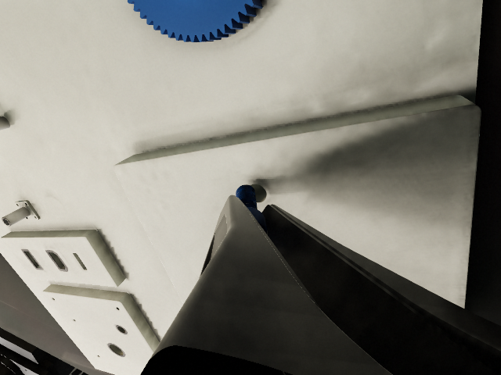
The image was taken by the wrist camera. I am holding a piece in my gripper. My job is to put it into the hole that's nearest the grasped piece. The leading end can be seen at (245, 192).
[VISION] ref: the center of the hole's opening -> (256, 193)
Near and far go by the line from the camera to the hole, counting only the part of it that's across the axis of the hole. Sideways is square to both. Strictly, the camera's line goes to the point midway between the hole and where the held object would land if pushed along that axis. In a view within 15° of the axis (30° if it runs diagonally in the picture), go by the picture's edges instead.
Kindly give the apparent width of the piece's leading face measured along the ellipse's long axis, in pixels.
19 px

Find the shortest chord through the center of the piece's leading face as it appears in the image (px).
17 px

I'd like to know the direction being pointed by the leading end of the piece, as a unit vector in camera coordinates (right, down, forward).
[-0.05, -0.48, 0.87]

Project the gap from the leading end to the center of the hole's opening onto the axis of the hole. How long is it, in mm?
4 mm

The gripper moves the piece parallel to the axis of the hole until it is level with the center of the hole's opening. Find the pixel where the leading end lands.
(248, 188)

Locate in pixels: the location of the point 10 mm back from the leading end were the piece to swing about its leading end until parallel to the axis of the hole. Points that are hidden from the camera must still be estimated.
(236, 205)

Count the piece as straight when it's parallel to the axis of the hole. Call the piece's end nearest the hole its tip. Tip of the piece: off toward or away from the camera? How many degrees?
Away, 12°

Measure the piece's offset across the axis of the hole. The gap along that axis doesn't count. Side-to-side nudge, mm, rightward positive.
4 mm

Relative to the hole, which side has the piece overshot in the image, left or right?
Left
